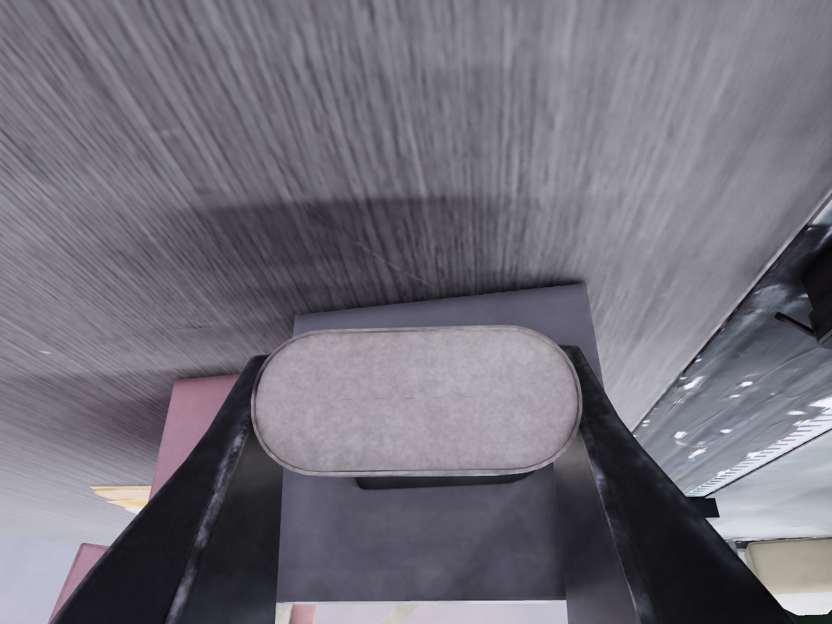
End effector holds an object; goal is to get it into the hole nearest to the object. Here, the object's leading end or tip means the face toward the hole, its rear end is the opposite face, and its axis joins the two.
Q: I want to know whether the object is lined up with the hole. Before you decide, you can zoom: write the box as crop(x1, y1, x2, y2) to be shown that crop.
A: crop(220, 184, 660, 624)
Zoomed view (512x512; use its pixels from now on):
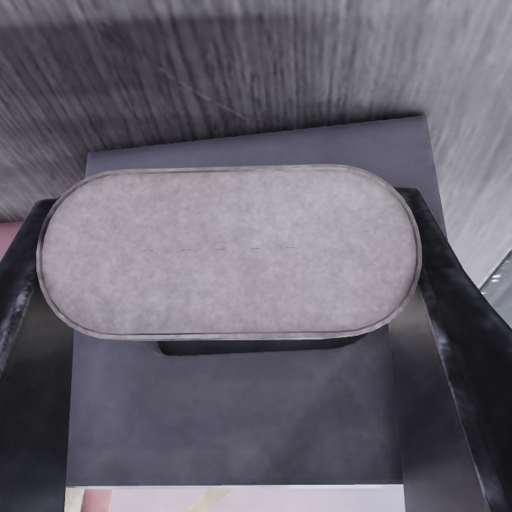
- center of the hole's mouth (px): [251, 290]
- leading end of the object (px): [235, 272]
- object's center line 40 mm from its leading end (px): [226, 250]
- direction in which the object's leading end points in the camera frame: [0.05, 0.29, 0.96]
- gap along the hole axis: 24.1 mm
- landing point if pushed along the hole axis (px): [253, 299]
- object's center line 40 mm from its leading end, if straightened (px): [193, 209]
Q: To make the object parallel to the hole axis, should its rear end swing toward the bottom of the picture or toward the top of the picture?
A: up
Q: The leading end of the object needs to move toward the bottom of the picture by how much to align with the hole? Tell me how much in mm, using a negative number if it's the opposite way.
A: -2.6
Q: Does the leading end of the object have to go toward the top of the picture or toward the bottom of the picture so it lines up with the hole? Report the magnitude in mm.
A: up, 2.6 mm
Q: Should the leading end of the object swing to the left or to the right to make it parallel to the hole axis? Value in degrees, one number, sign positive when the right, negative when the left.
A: 9
